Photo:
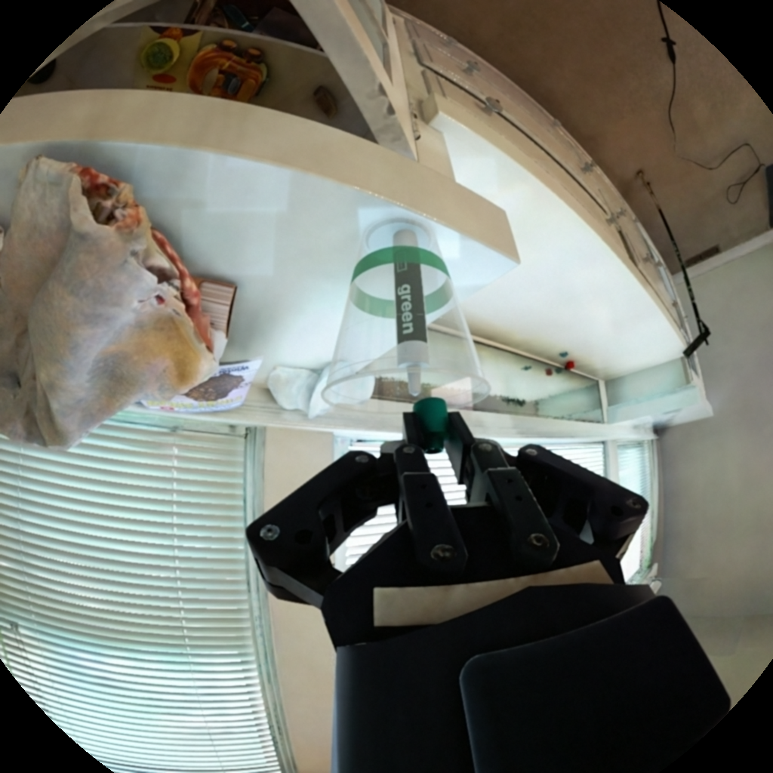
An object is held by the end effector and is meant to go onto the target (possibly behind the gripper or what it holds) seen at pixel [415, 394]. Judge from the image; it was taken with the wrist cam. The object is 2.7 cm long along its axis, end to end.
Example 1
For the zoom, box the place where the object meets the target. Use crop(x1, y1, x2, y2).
crop(390, 370, 490, 470)
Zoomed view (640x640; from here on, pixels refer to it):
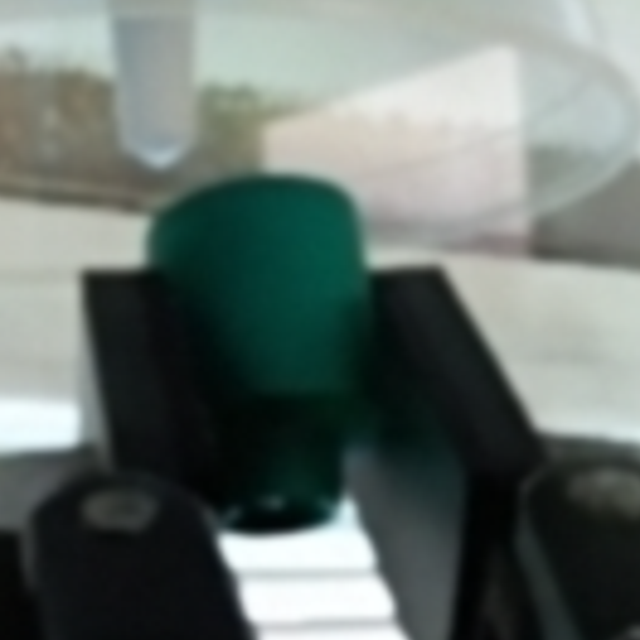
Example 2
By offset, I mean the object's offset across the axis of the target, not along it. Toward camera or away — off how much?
4.5 mm away from the camera.
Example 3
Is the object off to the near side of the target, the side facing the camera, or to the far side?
far
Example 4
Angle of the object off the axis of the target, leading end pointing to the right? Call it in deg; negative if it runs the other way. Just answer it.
-2
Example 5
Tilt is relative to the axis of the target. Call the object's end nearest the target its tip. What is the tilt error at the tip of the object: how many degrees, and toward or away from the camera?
17° away from the camera
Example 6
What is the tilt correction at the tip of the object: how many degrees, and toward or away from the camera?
17° toward the camera
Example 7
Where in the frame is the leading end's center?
[249, 221]
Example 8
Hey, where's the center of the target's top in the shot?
[159, 159]
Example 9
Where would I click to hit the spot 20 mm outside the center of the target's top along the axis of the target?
[169, 399]
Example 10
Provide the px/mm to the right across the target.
12.1
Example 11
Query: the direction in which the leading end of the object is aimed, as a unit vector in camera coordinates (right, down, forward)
[-0.02, -0.84, 0.55]
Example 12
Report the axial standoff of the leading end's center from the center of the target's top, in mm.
4.6 mm
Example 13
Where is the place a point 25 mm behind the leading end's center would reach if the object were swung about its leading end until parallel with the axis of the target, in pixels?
[264, 517]
